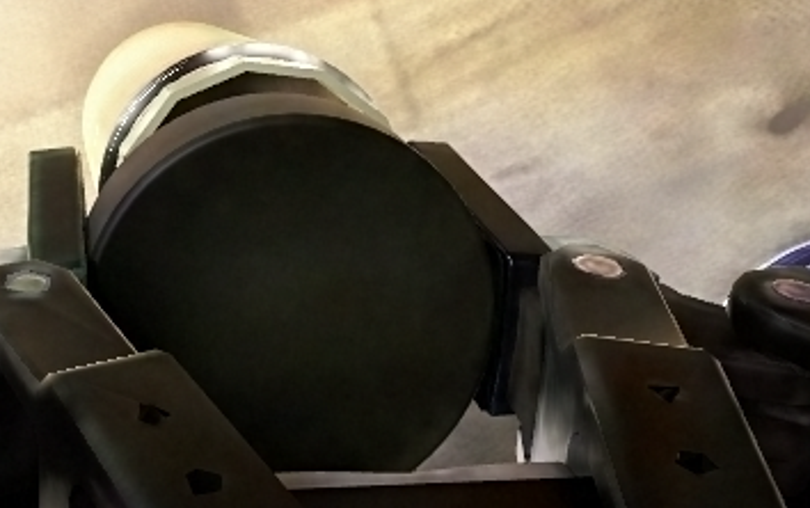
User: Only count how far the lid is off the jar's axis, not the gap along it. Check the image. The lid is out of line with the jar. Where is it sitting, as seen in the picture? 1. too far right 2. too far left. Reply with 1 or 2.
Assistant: 2
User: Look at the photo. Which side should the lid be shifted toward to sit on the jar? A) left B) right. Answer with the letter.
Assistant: B
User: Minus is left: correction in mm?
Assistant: 3.1 mm
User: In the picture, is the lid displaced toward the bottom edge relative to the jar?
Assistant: Yes
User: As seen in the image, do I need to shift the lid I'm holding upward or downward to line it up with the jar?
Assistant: upward
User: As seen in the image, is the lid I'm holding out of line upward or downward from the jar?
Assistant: downward
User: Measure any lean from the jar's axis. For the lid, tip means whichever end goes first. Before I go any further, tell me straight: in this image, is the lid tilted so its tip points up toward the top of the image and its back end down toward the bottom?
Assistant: Yes
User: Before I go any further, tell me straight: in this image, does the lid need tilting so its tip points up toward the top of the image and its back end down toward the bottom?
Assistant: No
